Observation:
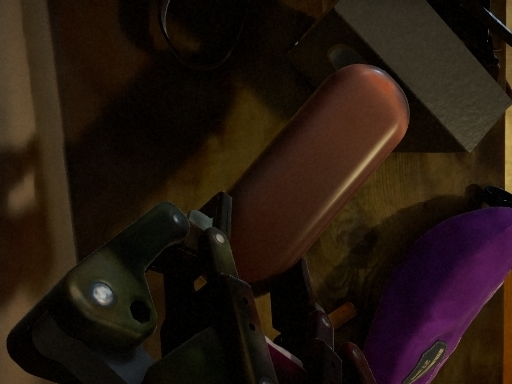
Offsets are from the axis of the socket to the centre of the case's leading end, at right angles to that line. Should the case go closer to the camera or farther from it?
Farther

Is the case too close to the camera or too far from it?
Too close

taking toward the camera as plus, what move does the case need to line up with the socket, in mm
-25.2 mm

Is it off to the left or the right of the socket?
right

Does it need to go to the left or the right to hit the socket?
left

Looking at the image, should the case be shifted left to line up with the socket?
Yes
